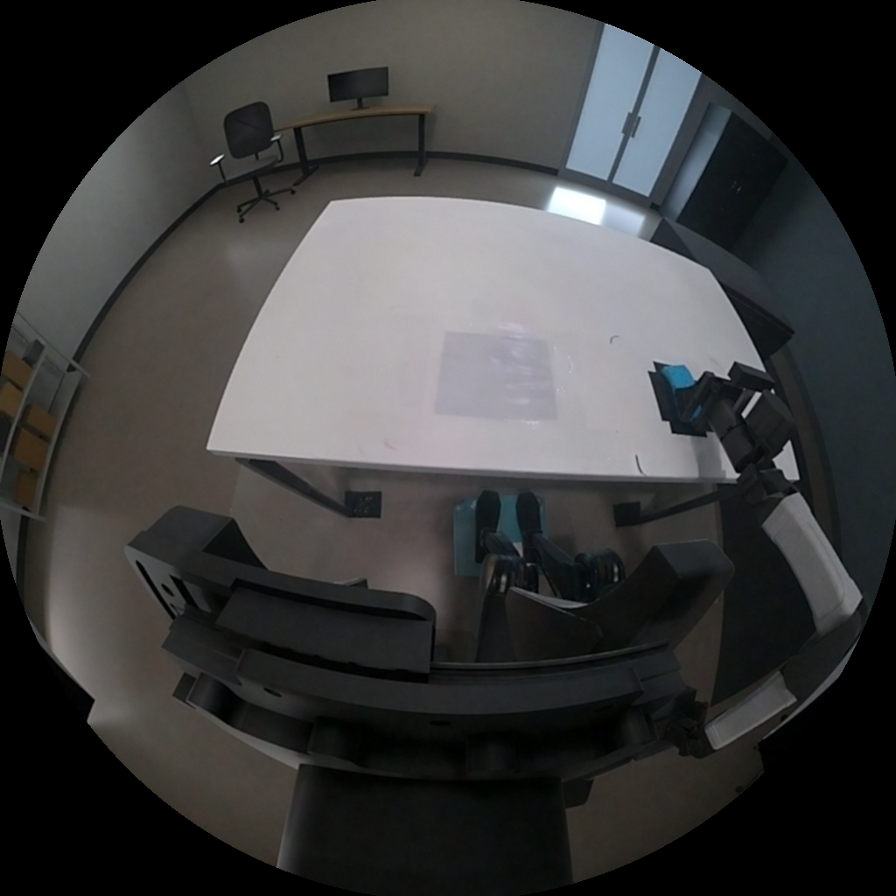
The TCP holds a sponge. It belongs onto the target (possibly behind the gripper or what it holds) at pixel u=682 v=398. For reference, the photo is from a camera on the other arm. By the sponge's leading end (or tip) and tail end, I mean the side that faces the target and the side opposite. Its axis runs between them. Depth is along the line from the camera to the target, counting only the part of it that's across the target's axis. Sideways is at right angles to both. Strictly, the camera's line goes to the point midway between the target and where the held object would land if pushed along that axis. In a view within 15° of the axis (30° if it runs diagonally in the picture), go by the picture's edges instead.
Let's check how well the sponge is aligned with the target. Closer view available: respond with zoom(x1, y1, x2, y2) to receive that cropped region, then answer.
zoom(610, 340, 740, 470)
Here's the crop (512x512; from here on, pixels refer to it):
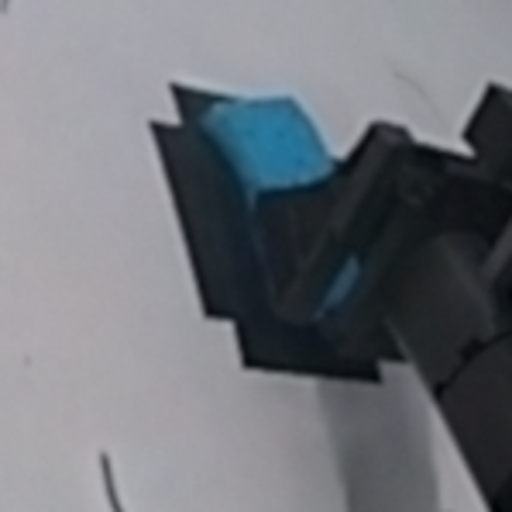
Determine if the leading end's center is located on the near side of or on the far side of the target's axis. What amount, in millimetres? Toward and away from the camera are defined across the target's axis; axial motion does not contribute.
Hard to tell from this view: probably between 6 mm to the near side and 8 mm to the far side. A closer look or another angle would help.
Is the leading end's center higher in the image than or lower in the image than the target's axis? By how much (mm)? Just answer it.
6 mm higher
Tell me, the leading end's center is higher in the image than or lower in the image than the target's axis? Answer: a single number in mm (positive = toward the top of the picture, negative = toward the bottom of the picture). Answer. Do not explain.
6
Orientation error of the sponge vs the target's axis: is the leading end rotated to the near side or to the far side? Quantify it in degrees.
0°
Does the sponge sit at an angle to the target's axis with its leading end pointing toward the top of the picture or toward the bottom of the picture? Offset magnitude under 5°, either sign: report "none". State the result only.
none
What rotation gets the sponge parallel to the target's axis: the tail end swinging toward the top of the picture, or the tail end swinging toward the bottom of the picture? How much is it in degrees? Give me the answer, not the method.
0°
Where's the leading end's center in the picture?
[285, 213]
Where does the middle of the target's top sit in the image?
[284, 230]
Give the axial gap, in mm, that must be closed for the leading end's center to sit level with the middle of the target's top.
2 mm
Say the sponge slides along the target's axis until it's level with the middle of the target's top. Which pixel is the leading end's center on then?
[282, 215]
